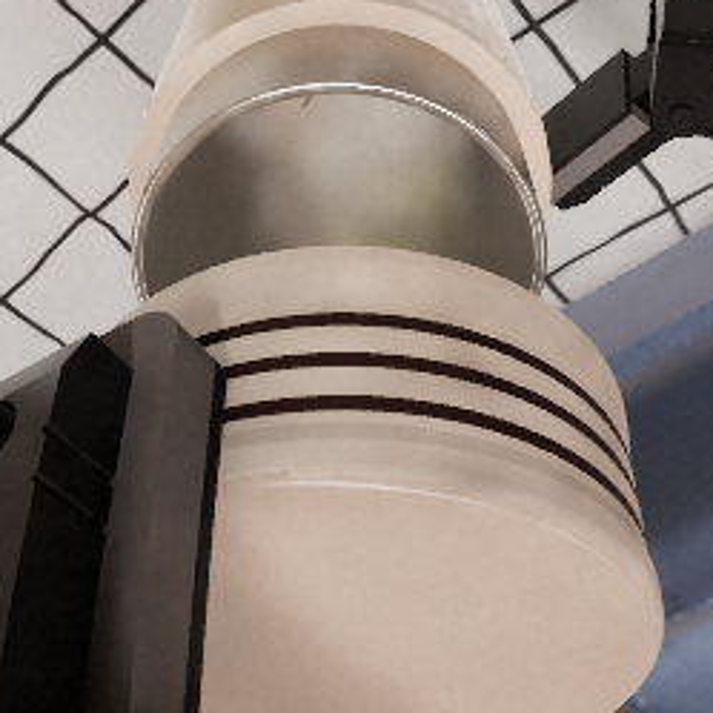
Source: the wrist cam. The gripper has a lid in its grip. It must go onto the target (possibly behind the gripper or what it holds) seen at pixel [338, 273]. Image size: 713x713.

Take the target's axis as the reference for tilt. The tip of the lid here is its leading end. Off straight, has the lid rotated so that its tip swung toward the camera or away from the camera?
Toward the camera
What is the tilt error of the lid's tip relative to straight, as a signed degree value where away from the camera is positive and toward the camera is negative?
-7.3°
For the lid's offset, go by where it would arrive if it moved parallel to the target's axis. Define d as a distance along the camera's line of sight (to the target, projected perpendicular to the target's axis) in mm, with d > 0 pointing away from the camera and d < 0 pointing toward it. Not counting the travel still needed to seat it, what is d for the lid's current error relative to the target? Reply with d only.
5.6
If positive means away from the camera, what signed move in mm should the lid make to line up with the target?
-5.6 mm
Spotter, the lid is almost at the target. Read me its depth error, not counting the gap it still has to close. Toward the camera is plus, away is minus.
-5.6 mm
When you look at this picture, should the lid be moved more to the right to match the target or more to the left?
left
